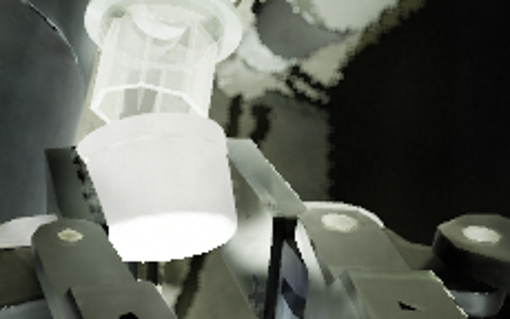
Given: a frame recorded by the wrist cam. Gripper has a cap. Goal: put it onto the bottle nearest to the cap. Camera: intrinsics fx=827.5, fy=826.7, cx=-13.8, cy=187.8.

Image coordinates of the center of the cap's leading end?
[148, 146]

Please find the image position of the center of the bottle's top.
[147, 112]

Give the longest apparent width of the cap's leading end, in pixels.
150

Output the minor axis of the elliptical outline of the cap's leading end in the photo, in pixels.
61

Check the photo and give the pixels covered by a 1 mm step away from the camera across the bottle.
2.2

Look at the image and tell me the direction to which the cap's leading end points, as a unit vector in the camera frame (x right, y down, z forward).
[-0.04, -0.92, 0.39]

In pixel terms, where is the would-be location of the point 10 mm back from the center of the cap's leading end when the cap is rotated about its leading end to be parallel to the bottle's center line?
[141, 192]

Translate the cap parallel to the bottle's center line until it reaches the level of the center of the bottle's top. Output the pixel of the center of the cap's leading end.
[155, 107]

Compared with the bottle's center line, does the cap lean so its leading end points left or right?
Left

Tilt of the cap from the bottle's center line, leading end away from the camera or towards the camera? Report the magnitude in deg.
1° away

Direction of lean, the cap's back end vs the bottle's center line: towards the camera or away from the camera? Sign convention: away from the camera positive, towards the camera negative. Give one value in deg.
-1

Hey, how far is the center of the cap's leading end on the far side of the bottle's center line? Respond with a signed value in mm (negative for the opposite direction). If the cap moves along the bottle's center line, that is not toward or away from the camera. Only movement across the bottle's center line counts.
-2.6

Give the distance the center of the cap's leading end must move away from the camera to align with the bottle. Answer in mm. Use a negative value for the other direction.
2.6

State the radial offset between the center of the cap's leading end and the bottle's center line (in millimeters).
2.9
